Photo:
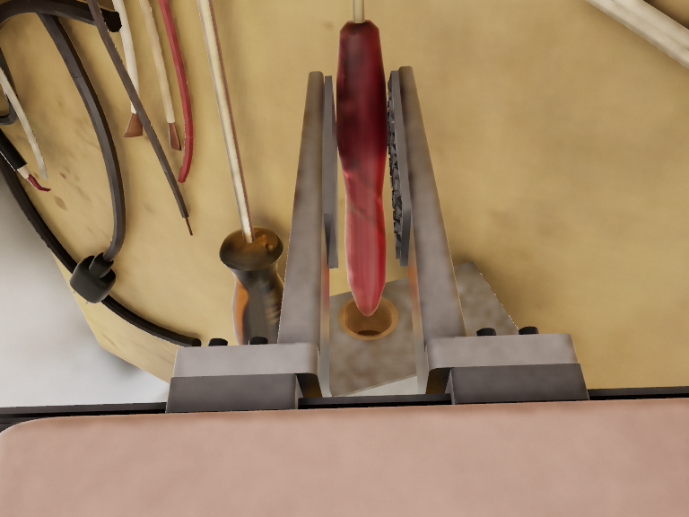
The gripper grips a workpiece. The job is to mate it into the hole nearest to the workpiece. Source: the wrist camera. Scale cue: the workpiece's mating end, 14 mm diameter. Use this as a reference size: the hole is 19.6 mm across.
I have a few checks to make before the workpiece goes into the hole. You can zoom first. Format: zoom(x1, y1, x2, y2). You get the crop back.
zoom(220, 190, 440, 410)
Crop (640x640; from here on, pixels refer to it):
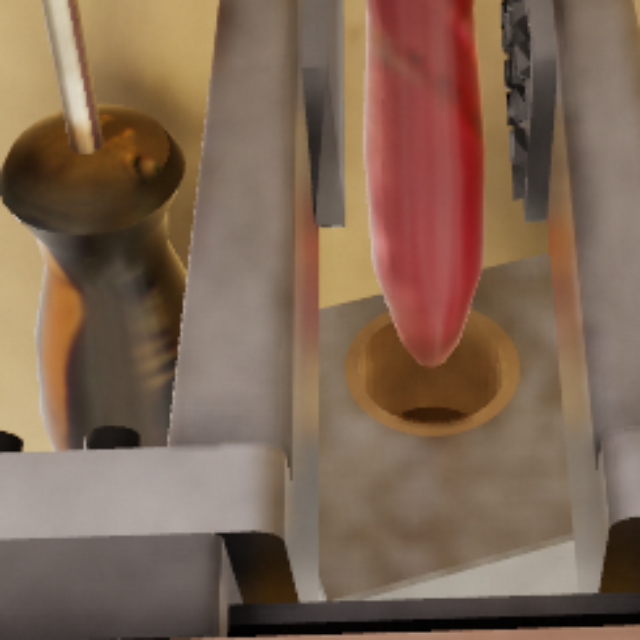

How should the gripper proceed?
Tilt the workpiece's rear end 4° to the near side, pivoting on its leading end. Shift the workpiece 2 mm to the far side. Then guide it straight in.

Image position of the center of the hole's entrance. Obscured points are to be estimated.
(432, 366)

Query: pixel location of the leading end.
(431, 356)

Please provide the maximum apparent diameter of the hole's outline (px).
146 px

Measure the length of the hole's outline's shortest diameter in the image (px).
111 px

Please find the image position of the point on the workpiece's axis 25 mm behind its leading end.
(426, 212)

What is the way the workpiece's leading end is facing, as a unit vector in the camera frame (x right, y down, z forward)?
[0.05, 0.76, 0.65]

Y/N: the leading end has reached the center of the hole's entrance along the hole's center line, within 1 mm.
No

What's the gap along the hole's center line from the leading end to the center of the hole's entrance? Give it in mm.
5 mm

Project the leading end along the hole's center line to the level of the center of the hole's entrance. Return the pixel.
(431, 379)
